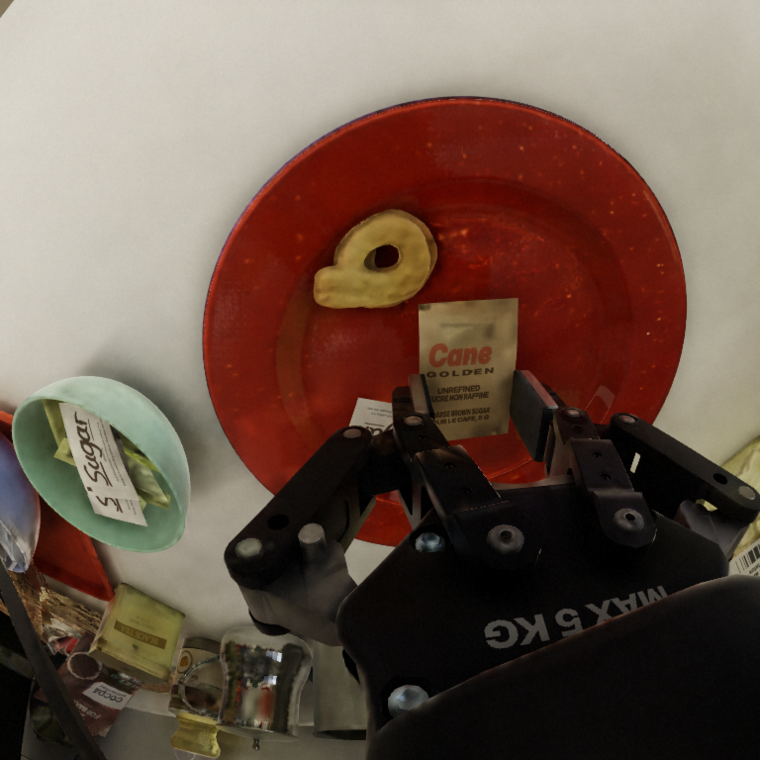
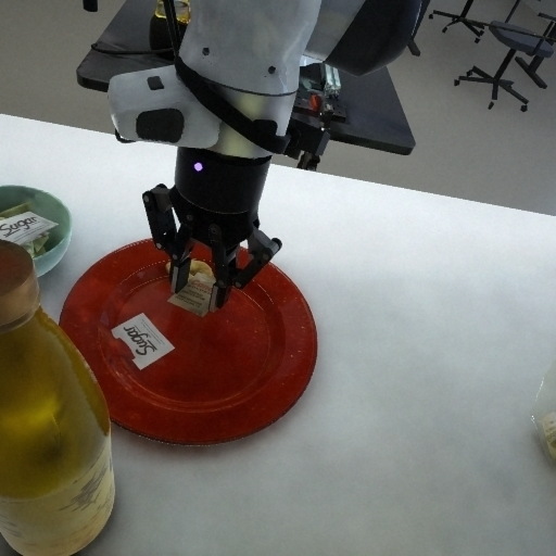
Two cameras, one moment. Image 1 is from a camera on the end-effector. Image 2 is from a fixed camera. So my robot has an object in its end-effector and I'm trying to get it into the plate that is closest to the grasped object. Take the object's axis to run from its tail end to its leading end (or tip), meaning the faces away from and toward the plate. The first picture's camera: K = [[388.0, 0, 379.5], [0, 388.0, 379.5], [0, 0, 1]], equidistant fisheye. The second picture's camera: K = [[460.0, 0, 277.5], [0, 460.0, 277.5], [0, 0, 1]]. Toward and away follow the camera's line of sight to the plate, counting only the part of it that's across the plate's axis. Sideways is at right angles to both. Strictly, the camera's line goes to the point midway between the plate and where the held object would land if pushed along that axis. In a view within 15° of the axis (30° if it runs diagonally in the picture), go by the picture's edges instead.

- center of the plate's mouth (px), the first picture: [473, 389]
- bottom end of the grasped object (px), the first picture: [467, 373]
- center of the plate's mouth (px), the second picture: [195, 321]
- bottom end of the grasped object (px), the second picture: [201, 293]
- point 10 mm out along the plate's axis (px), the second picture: [196, 316]
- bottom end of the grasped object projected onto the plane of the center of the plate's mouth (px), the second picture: [198, 305]
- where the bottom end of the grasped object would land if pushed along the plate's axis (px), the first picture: [457, 351]
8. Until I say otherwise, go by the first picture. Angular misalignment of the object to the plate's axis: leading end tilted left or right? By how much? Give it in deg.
0°
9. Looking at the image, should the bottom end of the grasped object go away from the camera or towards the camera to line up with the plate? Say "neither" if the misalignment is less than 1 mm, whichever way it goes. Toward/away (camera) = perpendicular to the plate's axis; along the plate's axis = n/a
away
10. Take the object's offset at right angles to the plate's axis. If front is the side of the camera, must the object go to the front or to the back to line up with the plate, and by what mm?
To the back, 22.4 mm.
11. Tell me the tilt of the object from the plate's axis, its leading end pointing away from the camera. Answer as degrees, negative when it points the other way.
8
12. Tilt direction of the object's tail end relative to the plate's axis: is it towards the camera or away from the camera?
towards
